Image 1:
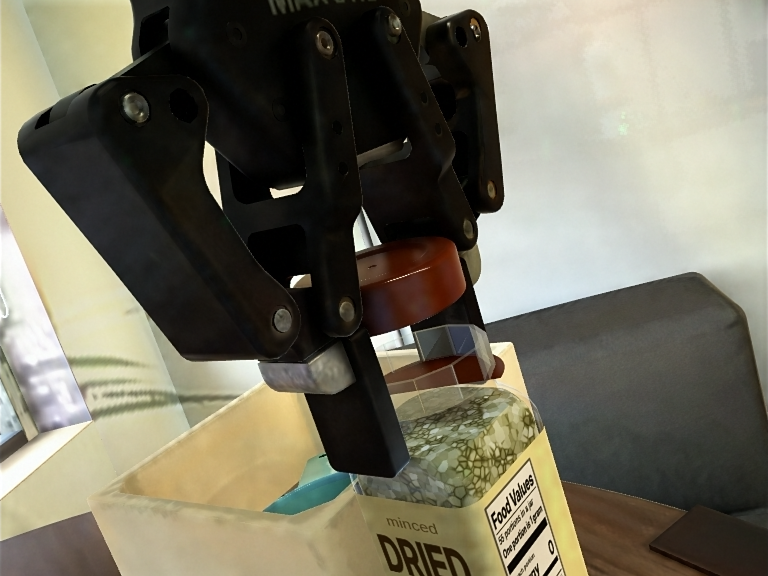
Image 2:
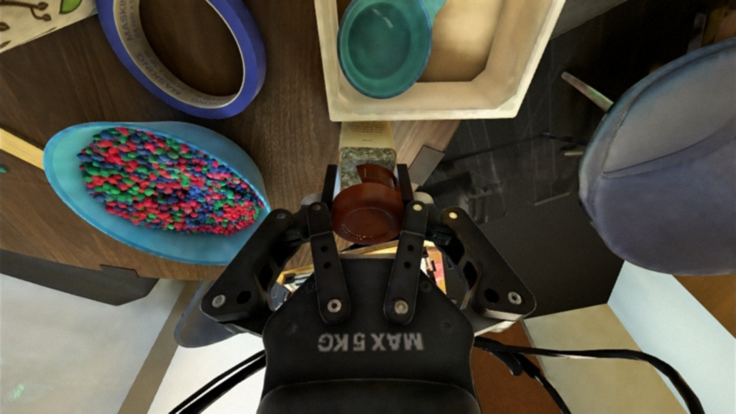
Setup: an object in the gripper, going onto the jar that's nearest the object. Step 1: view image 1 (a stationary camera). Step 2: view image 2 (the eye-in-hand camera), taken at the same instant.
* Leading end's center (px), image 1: (384, 306)
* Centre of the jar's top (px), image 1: (414, 353)
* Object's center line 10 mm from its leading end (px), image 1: (373, 271)
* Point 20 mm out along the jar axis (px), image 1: (390, 283)
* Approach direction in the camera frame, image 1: [0.32, 0.92, 0.21]
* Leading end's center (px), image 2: (367, 209)
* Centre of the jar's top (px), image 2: (367, 199)
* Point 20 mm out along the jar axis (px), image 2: (368, 221)
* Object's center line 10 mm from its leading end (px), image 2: (367, 221)
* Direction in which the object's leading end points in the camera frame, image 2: [-0.01, -0.74, 0.67]
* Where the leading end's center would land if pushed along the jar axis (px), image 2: (367, 194)
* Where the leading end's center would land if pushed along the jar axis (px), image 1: (400, 354)

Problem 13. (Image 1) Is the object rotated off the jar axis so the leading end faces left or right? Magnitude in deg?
2° left

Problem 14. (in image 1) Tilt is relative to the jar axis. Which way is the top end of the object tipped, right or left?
It's tipped right.

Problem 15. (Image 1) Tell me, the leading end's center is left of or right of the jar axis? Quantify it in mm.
4 mm left

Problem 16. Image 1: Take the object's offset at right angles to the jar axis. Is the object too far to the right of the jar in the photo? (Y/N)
N

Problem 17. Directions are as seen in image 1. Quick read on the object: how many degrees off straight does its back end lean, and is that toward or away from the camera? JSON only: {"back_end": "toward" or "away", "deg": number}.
{"back_end": "toward", "deg": 3}

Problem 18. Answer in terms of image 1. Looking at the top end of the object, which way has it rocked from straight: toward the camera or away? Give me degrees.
Toward the camera, 3°

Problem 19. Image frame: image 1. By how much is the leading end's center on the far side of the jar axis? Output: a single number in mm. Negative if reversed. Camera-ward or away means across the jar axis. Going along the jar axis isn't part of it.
3

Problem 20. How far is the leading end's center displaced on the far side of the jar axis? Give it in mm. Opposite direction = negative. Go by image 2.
-4

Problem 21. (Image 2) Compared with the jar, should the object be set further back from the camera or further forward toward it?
Further back
